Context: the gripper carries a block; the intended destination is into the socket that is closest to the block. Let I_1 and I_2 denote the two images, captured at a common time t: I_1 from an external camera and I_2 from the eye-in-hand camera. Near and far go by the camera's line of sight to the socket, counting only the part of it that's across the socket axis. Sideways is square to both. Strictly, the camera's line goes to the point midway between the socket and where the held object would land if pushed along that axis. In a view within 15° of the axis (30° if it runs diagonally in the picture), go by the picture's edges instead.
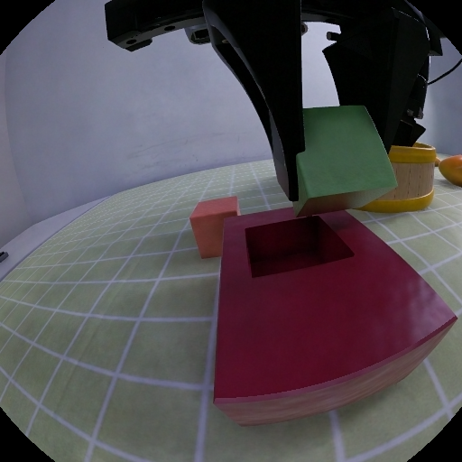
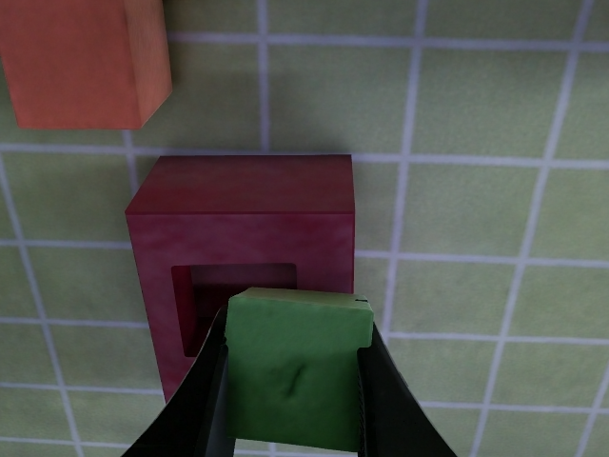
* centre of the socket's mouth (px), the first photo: (292, 239)
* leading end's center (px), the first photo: (341, 203)
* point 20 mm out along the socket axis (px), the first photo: (289, 192)
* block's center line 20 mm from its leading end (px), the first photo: (328, 157)
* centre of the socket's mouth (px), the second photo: (237, 312)
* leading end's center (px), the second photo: (301, 348)
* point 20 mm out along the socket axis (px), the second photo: (227, 357)
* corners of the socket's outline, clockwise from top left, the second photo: (167, 262), (296, 263), (300, 358), (184, 357)
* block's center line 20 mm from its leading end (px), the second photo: (298, 360)
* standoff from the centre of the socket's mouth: 1.3 cm
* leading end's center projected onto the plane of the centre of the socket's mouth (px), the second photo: (303, 319)
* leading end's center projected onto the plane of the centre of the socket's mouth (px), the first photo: (340, 233)
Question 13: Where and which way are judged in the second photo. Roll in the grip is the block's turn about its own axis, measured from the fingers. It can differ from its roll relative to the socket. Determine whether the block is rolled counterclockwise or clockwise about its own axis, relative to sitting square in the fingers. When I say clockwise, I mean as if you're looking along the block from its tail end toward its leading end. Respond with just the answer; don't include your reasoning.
clockwise
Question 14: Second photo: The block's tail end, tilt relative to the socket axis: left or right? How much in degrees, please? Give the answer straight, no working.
4.7° left
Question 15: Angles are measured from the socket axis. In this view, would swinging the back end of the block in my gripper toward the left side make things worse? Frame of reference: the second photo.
Yes
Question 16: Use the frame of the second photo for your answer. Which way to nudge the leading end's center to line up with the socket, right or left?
left
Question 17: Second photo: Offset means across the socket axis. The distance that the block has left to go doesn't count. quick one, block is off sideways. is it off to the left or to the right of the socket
to the right
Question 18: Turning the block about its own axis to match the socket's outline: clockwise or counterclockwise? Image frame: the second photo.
counterclockwise
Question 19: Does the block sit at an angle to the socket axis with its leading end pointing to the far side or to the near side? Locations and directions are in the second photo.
far side
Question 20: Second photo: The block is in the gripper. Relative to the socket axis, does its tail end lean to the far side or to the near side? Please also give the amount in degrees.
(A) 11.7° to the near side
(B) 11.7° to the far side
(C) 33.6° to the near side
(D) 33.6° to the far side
C
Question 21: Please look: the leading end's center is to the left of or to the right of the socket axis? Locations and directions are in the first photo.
right
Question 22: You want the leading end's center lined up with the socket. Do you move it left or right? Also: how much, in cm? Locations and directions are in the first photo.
2.0 cm left
